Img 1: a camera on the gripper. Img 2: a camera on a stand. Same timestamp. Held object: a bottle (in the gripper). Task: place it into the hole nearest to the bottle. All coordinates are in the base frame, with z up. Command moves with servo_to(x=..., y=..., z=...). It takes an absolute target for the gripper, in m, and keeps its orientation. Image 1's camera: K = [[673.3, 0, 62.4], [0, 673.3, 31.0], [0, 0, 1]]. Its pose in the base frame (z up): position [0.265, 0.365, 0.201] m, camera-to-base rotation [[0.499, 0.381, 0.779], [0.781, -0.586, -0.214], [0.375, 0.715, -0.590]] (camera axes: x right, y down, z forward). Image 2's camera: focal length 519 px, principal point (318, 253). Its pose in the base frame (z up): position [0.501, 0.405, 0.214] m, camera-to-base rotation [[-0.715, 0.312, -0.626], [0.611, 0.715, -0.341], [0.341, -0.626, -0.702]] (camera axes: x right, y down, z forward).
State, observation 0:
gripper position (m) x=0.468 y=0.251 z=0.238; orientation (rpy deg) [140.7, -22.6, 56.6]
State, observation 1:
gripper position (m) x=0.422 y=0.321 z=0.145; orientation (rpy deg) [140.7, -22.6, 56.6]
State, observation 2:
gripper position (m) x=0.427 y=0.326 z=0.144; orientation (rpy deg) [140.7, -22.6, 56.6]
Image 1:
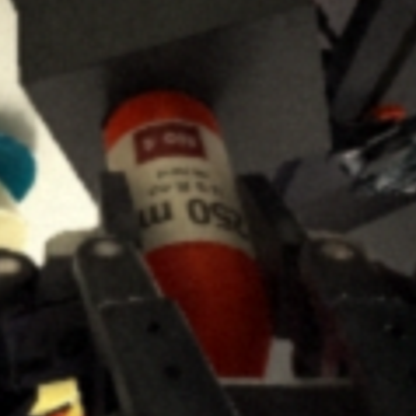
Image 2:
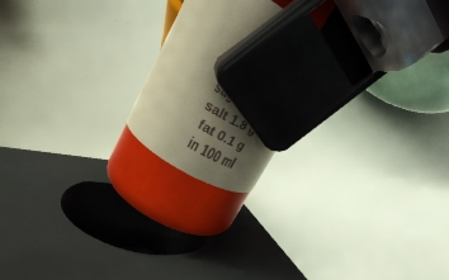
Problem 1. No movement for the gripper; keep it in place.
servo_to(x=0.427, y=0.326, z=0.144)
